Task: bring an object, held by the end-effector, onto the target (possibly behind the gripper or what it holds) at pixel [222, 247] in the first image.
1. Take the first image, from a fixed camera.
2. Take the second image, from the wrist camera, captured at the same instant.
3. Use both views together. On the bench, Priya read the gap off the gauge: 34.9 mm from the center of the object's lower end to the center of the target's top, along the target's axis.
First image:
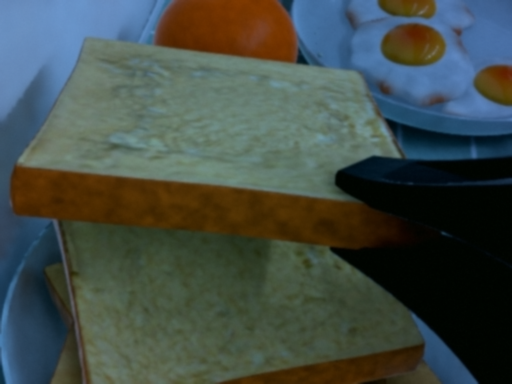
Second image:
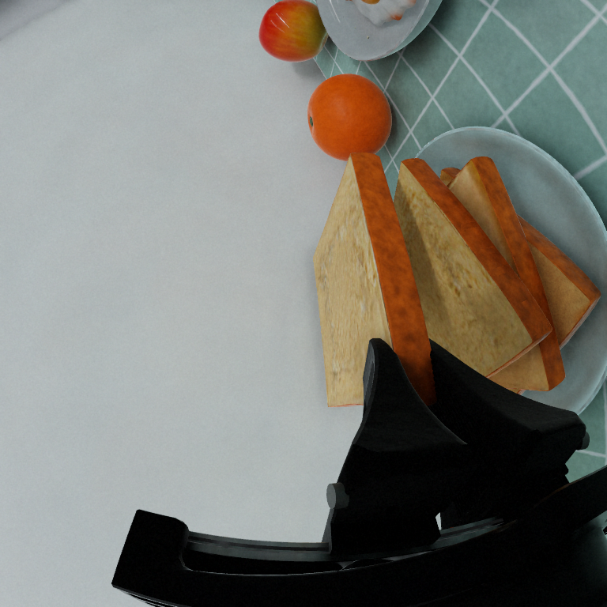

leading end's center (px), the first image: (225, 149)
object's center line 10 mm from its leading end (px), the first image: (229, 122)
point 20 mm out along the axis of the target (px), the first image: (226, 206)
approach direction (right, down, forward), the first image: [-0.09, 0.74, 0.66]
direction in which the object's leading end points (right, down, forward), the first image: [-0.15, 0.87, 0.47]
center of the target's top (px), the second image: (426, 302)
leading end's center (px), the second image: (365, 300)
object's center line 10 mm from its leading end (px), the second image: (348, 301)
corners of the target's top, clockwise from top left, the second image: (400, 160), (541, 341), (434, 412), (369, 284)
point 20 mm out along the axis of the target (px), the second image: (397, 312)
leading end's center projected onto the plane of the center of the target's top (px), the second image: (417, 284)
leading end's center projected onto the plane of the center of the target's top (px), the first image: (219, 224)
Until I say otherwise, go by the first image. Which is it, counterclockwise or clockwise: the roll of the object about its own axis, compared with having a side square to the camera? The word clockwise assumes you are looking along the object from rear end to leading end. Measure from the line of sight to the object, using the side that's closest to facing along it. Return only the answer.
counterclockwise
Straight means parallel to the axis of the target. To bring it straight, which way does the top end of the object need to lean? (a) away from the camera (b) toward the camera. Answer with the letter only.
b
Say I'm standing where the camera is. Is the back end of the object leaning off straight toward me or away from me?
Away
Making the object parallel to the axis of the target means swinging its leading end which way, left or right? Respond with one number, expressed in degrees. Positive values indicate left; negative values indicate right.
-3.7
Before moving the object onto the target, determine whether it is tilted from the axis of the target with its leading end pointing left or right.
left
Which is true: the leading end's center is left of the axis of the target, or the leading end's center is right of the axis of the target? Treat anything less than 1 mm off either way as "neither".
left
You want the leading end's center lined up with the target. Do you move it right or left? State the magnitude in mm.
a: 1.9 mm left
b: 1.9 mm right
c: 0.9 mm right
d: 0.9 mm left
b
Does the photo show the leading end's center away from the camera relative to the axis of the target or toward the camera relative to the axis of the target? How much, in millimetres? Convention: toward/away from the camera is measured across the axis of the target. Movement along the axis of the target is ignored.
11.9 mm away
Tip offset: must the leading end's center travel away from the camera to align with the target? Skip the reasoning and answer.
no
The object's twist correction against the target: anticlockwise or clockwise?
The twist correction is anticlockwise.
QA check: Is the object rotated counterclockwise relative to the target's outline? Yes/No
No
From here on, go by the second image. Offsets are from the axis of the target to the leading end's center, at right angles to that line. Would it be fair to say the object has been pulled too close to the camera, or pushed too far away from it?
pushed
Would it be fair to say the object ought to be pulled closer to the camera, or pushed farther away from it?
pulled
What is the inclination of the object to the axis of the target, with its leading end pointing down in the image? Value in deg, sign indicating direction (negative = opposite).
+13.9
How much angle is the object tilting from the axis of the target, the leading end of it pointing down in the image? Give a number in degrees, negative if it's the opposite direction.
+13.9
